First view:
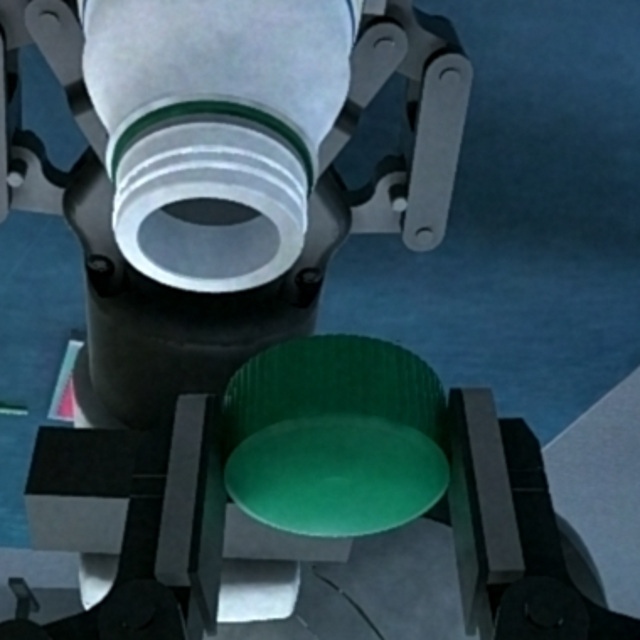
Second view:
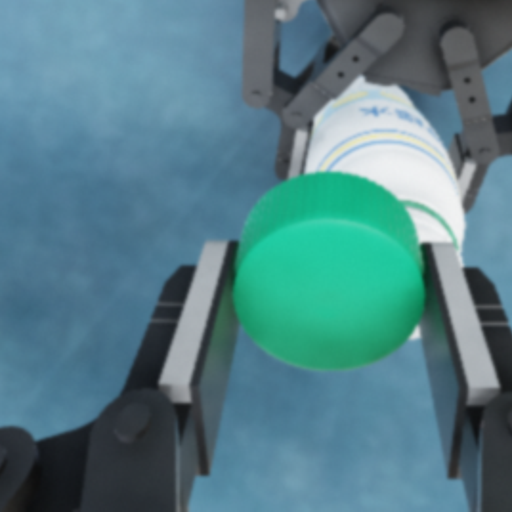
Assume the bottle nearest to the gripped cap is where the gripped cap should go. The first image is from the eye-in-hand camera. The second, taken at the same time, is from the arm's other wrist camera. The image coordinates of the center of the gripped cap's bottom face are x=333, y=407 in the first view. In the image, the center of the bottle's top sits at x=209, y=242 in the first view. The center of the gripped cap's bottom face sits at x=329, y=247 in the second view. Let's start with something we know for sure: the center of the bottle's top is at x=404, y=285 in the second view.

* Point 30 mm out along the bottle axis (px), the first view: x=202, y=392
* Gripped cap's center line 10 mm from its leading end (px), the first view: x=334, y=450
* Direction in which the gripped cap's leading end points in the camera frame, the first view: [0.03, -0.78, 0.63]
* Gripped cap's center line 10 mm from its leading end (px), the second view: x=329, y=277
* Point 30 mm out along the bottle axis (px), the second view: x=422, y=355
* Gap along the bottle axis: 23 mm
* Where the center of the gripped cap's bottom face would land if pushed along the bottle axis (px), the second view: x=329, y=208
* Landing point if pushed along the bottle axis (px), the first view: x=331, y=302

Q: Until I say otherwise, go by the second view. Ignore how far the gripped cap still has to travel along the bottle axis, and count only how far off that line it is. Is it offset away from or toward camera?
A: Toward

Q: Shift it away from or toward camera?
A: Away

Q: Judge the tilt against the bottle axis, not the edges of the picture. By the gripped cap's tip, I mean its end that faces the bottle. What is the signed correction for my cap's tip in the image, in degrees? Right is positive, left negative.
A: -2°

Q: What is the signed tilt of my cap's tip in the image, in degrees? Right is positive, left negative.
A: 2°

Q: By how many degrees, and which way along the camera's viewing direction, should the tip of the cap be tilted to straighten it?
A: 13° away from the camera

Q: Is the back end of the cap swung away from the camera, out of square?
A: Yes
